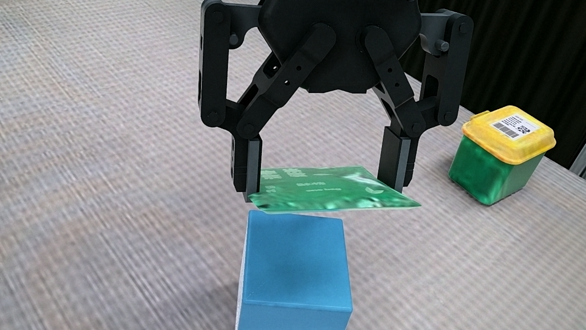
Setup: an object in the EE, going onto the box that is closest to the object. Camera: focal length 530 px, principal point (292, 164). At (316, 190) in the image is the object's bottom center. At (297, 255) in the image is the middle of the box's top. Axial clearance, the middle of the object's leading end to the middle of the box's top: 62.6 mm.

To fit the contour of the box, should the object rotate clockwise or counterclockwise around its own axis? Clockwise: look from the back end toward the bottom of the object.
clockwise

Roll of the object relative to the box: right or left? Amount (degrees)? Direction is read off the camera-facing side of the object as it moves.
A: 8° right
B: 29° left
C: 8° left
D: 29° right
A

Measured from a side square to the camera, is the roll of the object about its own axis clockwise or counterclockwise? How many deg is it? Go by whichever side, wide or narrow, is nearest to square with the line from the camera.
counterclockwise, 15°

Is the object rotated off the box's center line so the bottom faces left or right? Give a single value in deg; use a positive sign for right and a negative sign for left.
11

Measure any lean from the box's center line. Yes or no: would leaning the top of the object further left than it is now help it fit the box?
no

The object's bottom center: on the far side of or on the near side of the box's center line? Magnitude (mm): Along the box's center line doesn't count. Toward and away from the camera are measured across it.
near side, 3 mm

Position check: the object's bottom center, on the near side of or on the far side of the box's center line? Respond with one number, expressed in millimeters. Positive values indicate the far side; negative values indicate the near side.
-3

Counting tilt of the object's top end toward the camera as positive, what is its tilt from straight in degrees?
-26°

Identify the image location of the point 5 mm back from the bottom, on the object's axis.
(316, 181)

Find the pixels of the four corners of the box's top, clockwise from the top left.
(248, 208), (342, 217), (354, 310), (242, 301)

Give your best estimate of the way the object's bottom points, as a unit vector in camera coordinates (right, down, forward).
[-0.02, 0.98, 0.20]

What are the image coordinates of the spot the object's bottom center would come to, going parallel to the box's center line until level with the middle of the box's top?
(299, 260)

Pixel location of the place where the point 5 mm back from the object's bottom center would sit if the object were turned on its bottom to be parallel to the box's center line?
(318, 183)

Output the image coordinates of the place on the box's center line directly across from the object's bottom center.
(313, 185)
